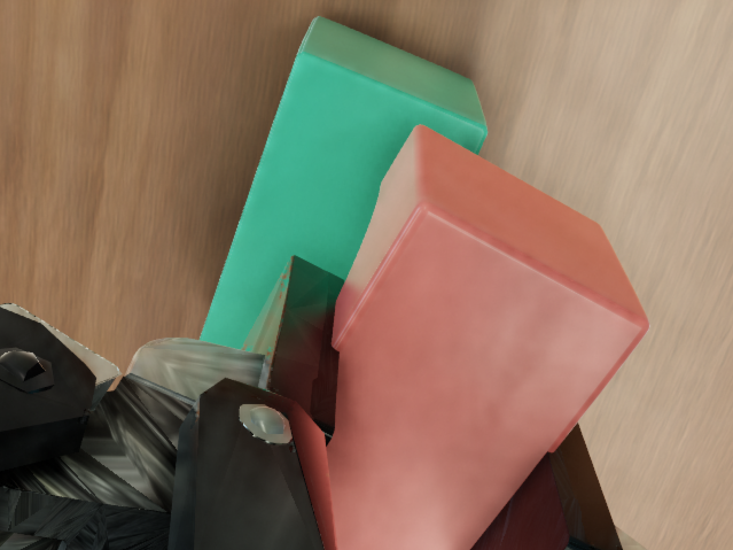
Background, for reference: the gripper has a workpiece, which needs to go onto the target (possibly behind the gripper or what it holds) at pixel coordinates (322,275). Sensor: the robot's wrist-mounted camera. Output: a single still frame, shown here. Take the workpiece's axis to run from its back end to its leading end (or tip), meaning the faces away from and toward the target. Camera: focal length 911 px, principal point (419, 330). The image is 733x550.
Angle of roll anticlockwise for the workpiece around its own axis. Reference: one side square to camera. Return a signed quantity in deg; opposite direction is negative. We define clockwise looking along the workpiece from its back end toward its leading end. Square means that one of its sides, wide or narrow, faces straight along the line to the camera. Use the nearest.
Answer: -29.9

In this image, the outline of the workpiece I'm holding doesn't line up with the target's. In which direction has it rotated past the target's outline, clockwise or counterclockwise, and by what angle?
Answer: Clockwise, 7.8°.

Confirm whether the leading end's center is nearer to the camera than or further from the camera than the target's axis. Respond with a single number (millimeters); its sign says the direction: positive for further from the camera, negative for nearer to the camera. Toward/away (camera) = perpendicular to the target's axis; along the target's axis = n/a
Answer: 6

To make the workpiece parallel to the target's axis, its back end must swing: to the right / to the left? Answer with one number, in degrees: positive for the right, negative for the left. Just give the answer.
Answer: 0.4
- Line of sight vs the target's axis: 25.7 deg
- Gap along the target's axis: 10 mm
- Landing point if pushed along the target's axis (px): (399, 314)
